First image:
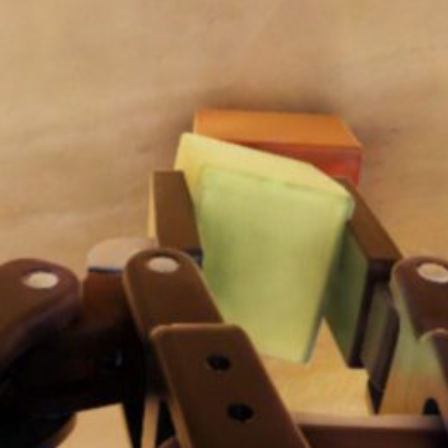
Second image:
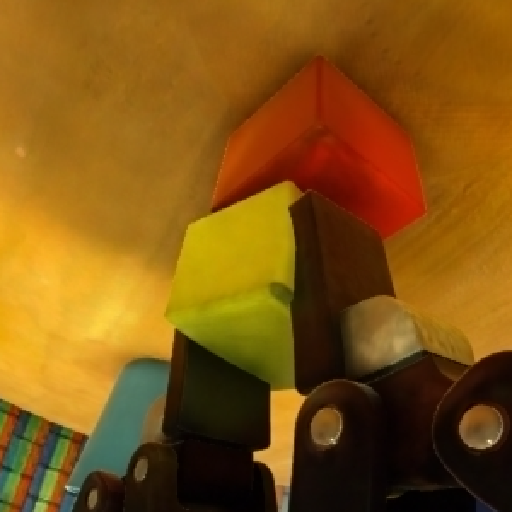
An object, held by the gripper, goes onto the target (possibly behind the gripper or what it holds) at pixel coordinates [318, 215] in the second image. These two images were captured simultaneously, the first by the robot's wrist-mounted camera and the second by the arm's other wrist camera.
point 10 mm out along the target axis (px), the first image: (276, 239)
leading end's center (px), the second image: (282, 246)
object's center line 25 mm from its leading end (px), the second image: (262, 339)
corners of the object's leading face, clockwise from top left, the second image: (187, 223), (287, 171), (375, 266), (277, 301)
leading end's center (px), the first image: (230, 218)
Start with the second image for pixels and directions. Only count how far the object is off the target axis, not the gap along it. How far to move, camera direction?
6 mm toward the camera.
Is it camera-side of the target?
No.
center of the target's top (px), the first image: (270, 221)
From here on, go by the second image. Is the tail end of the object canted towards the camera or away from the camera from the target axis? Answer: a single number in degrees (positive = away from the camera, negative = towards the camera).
-3
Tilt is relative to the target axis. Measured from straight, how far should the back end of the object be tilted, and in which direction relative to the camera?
3°, away from the camera
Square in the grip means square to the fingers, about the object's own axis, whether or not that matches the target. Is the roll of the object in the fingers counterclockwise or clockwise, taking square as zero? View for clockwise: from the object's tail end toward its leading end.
clockwise
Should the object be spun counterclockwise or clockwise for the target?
Counterclockwise
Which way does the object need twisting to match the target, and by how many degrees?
Counterclockwise, 9°
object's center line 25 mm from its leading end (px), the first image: (238, 255)
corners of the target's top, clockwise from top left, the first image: (193, 138), (365, 147), (343, 300), (182, 290)
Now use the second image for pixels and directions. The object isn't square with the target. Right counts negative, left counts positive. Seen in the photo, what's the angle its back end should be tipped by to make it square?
-5°
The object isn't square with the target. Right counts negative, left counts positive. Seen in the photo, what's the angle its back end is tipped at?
5°
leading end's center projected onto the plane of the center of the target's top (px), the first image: (229, 210)
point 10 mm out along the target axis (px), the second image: (318, 250)
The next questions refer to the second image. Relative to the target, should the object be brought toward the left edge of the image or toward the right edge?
It should be brought toward the right edge.
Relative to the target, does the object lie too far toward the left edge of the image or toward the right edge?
It lies too far toward the left edge.
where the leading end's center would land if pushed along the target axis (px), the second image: (283, 230)
